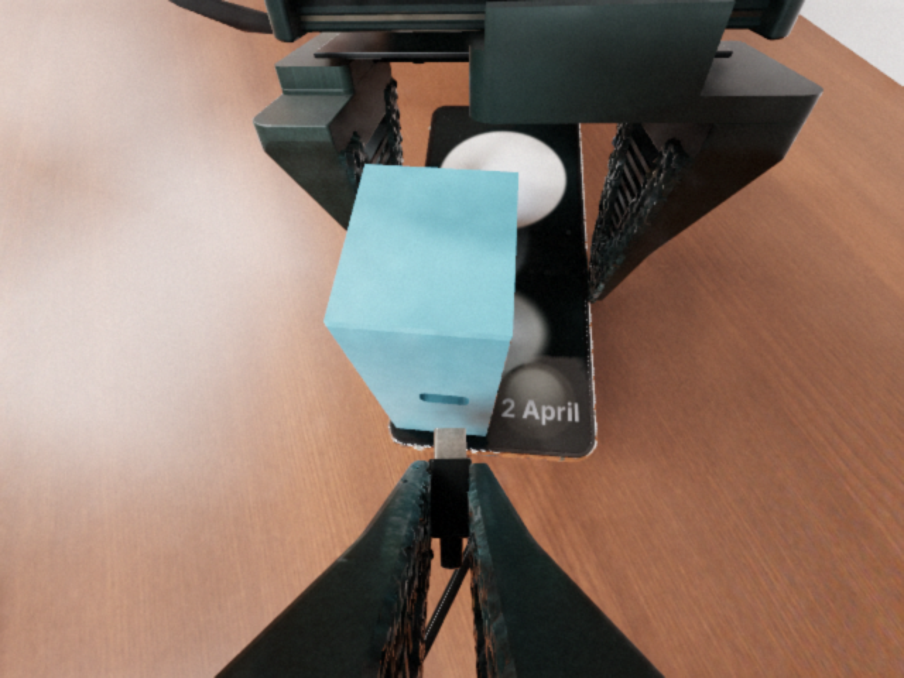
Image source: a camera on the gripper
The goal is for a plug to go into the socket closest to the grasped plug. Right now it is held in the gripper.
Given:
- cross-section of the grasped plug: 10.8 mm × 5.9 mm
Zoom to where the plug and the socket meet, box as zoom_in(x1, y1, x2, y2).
zoom_in(310, 370, 600, 660)
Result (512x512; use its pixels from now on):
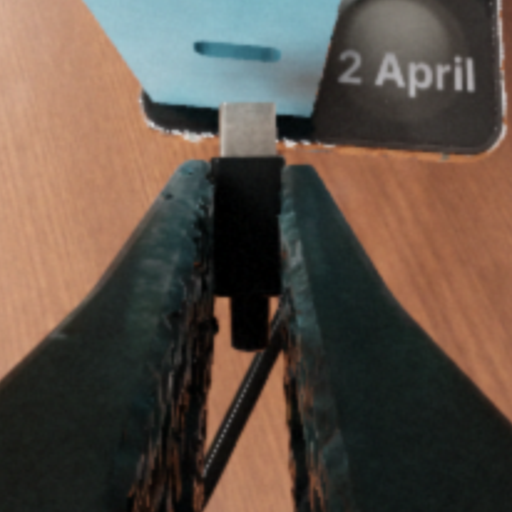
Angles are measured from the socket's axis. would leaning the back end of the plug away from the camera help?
no
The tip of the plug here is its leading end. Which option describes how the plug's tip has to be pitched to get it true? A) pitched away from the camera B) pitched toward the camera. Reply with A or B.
A
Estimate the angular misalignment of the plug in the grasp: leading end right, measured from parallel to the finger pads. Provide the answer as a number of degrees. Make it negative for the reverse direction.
0
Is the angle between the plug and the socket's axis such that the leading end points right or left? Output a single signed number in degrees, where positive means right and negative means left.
-7
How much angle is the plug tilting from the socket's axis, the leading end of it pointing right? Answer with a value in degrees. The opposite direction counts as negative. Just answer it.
-7
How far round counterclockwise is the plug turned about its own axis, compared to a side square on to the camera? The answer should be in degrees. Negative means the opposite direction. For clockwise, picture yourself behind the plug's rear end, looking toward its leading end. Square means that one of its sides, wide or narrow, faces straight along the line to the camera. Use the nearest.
+3
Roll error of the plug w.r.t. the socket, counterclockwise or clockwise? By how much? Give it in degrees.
1° counterclockwise
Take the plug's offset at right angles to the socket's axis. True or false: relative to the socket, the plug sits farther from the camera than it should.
True
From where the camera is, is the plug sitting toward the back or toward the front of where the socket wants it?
back
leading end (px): (247, 102)
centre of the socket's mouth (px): (237, 51)
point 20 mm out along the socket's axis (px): (220, 200)
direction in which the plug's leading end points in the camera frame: [-0.01, -0.95, 0.31]
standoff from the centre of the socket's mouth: 6 mm
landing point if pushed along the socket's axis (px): (251, 63)
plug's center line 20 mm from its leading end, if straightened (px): (232, 252)
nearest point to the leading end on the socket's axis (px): (232, 93)
